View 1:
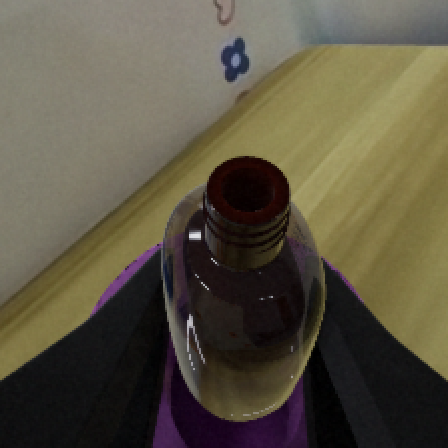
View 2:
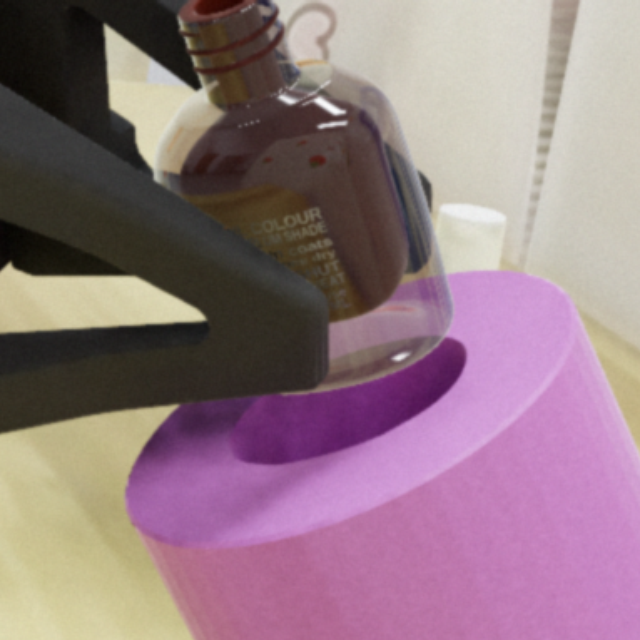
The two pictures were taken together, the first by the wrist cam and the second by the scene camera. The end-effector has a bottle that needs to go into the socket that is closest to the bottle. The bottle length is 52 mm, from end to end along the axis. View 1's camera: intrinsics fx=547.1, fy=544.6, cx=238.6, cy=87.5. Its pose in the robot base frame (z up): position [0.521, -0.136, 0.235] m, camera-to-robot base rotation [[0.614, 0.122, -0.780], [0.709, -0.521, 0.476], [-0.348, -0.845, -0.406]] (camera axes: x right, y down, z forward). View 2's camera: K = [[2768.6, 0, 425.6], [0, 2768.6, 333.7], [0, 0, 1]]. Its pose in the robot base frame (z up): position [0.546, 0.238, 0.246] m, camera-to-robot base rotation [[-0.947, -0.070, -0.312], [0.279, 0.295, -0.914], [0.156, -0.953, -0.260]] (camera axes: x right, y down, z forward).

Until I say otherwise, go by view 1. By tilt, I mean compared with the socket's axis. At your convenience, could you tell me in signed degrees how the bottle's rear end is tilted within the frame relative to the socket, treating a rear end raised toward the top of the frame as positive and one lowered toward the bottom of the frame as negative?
+6°

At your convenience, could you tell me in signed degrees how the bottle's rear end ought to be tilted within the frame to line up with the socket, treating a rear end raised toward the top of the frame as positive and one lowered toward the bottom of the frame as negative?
-6°

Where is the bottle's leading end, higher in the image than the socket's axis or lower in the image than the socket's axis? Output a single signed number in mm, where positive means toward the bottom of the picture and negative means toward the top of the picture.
-4.2

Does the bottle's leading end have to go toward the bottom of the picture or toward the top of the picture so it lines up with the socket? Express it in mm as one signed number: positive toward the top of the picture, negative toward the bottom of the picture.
-4.2

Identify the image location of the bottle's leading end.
(235, 337)

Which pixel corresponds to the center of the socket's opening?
(232, 369)

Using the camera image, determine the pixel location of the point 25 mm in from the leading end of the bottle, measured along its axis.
(240, 280)

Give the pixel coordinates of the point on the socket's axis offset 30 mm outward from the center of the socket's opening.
(238, 327)

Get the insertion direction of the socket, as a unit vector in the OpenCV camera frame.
[-0.04, 0.64, 0.77]

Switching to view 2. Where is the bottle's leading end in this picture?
(346, 346)

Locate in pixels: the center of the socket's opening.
(346, 398)

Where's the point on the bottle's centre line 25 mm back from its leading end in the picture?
(288, 186)

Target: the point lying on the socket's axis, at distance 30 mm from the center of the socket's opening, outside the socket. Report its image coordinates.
(257, 213)

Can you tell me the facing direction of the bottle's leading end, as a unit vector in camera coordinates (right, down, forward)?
[0.29, 0.85, 0.45]

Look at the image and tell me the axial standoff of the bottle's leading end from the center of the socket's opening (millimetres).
8.3 mm

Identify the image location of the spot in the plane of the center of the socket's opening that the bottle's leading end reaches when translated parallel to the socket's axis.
(370, 396)

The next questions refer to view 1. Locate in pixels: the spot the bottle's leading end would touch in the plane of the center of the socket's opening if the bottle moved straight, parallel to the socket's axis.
(234, 348)
